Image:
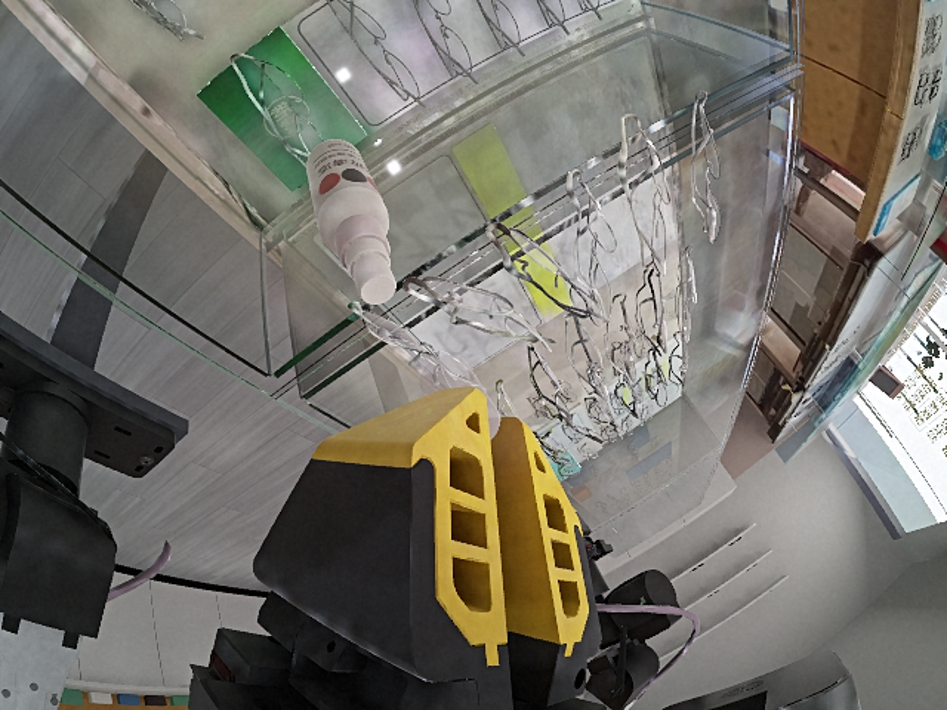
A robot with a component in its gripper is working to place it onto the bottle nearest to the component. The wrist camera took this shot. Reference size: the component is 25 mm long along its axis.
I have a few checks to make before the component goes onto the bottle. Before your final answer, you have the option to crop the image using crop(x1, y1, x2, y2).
crop(330, 240, 550, 460)
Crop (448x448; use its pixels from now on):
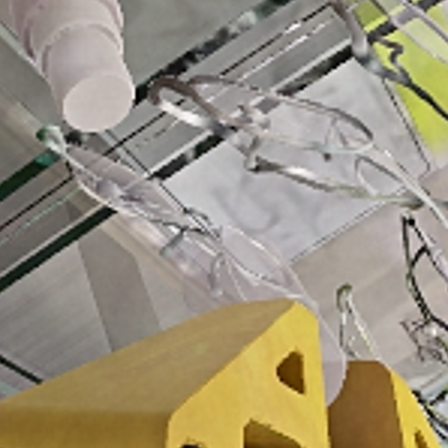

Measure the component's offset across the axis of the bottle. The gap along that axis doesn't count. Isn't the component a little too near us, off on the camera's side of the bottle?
No

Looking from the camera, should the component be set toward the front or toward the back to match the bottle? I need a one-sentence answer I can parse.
It should be set toward the front.

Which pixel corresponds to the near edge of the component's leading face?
[217, 239]

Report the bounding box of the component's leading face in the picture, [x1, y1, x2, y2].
[182, 233, 283, 321]

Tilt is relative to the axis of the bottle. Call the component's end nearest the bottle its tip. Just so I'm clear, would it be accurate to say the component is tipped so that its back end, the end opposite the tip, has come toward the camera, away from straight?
Yes

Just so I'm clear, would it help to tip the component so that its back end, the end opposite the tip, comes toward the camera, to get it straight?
No

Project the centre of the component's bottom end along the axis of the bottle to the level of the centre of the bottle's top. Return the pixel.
[176, 152]

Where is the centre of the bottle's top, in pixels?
[98, 104]

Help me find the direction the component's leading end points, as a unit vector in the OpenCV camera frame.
[-0.37, -0.54, 0.75]

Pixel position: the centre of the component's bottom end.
[233, 278]
